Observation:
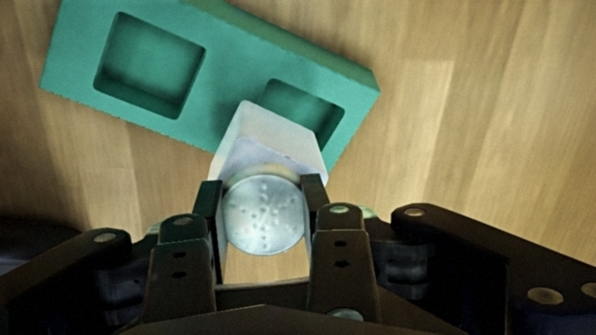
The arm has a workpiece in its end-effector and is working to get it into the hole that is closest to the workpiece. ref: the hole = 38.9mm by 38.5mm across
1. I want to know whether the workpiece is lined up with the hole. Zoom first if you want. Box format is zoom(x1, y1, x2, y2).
zoom(120, 30, 410, 320)
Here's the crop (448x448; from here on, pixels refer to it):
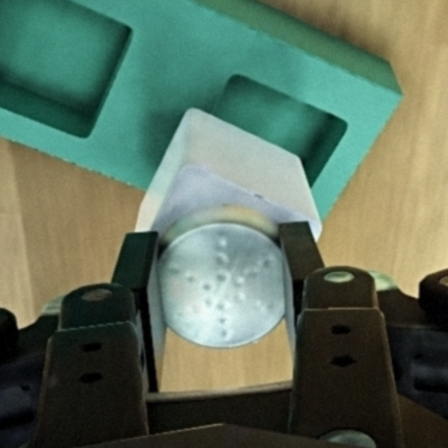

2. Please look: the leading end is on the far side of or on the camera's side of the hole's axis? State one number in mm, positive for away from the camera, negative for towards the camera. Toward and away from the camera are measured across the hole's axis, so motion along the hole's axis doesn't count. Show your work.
Leading end at [219, 184], hole at [263, 149]
Gap along the axis ≈ 15.1 mm
Pushed straight in, it lands at [219, 157]
Its miss has a component of 5.4 px away from the camera
Scale that way ≈ 2.89 px/mm
Offset = 5.4 / 2.89 = 1.9 mm
Answer: 1.9

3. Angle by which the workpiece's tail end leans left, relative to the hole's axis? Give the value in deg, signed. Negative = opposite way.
-1

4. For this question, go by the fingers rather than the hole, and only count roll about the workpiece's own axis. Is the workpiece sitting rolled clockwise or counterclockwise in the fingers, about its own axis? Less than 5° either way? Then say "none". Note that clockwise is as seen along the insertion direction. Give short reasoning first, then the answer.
Across its leading end, its midline runs from [162, 158] to [275, 209]
Square in the fingers, that would run from [157, 188] to [282, 179]
So it's rolled about 30° clockwise
Answer: Clockwise

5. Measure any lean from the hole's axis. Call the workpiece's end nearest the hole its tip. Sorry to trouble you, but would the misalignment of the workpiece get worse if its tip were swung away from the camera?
Yes

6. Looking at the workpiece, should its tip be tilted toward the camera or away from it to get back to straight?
toward

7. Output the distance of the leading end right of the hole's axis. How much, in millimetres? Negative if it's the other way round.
-13.2
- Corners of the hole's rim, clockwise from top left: [232, 70], [351, 122], [291, 219], [178, 176]
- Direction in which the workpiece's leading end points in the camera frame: [-0.07, -0.37, 0.93]
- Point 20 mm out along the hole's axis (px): [267, 185]
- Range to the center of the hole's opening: 24.9 cm
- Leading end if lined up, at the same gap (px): [266, 176]
